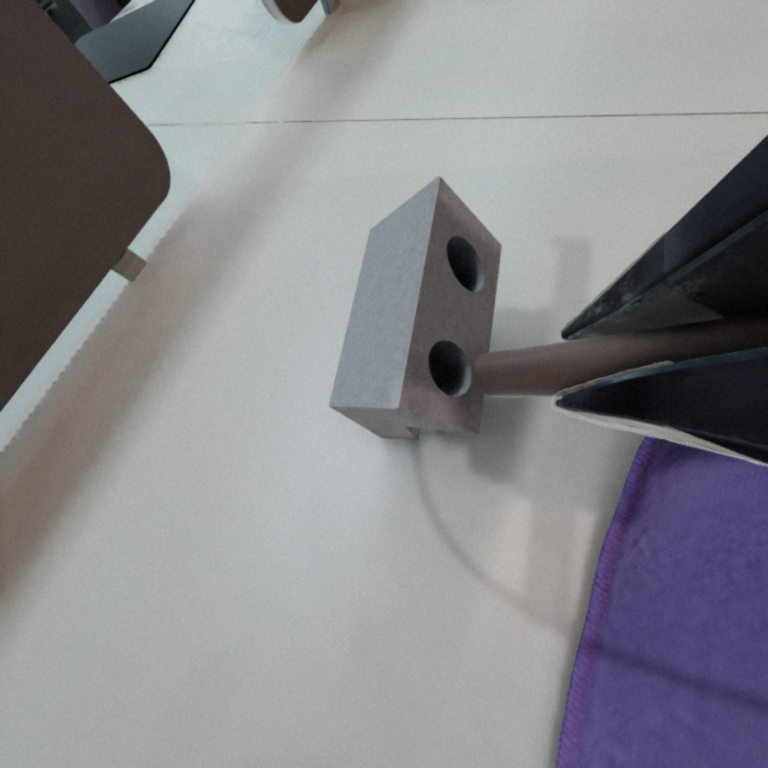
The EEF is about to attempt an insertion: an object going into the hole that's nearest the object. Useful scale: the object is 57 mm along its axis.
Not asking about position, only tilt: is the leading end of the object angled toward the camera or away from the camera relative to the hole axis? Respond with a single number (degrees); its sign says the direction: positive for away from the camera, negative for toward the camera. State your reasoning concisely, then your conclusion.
Leading end at (489, 375)
30 mm back along its center line: (622, 365)
If it were straight, that would be at (622, 365)
The difference has a component of 0.7 px toward the camera
At about 1.19 px/mm, that's 0.7 / 1.19 = 0.6 mm
Its back end leans asin(0.6 / 30) = 1° that way, so its leading end points away from the camera
So: 1
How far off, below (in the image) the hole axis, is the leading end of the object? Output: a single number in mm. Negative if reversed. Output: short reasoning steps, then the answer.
Leading end at (489, 375), hole at (451, 368)
Gap along the axis ≈ 6.0 mm
Pushed straight in, it lands at (471, 376)
Its miss has a component of 9.7 px down in the image
Scale that way ≈ 3.4 px/mm
Offset = 9.7 / 3.4 = 2.9 mm
So: 2.9
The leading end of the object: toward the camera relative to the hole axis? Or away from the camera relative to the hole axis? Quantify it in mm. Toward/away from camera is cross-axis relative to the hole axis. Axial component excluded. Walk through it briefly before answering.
Leading end at (489, 375), hole at (451, 368)
Gap along the axis ≈ 6.0 mm
Pushed straight in, it lands at (471, 376)
Its miss has a component of 18.7 px away from the camera
Scale that way ≈ 2.04 px/mm
Offset = 18.7 / 2.04 = 9.2 mm
So: away, 9.2 mm
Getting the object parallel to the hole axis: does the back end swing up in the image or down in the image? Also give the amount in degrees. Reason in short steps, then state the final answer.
Leading end at (489, 375)
30 mm back along its center line: (622, 365)
If it were straight, that would be at (622, 365)
The difference has a component of 0.2 px up in the image
At about 4.87 px/mm, that's 0.2 / 4.87 = 0.0 mm
Its back end leans asin(0.0 / 30) = 0° that way
So: 0 degrees
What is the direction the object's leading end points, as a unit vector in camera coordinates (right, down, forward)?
[-0.62, 0.04, 0.79]
